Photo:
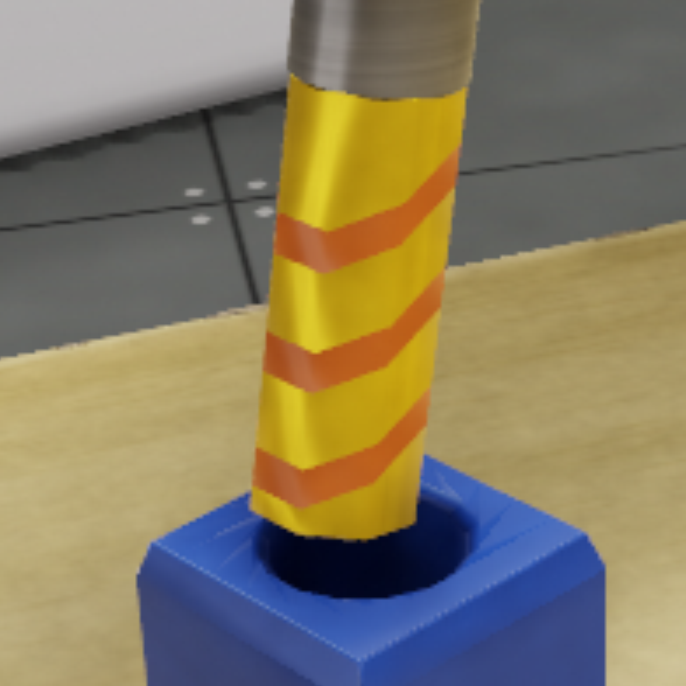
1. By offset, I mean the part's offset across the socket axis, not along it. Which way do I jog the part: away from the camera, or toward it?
away
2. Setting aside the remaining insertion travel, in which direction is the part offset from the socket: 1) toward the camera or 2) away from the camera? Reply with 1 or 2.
1
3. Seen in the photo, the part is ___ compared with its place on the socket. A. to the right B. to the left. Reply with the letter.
B
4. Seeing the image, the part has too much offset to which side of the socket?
The left
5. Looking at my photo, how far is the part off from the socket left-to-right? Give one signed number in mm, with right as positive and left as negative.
-2 mm
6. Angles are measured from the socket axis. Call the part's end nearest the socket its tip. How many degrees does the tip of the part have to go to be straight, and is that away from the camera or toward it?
8°, away from the camera
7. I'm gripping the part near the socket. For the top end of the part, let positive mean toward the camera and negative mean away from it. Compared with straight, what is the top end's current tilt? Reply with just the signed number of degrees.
-8
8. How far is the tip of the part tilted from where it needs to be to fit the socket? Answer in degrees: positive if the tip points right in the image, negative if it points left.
-8°
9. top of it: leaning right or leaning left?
right
